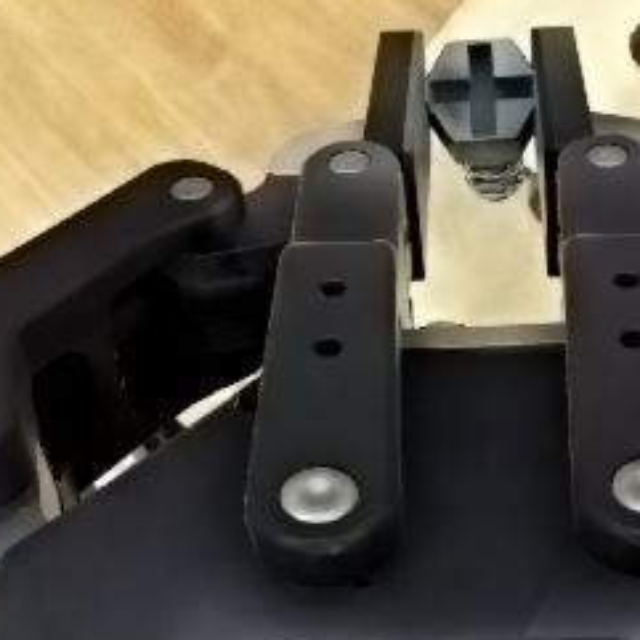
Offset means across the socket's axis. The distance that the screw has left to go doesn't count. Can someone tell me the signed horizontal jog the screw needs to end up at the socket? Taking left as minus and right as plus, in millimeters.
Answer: +13 mm
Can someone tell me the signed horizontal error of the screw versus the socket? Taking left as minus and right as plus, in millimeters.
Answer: -13 mm
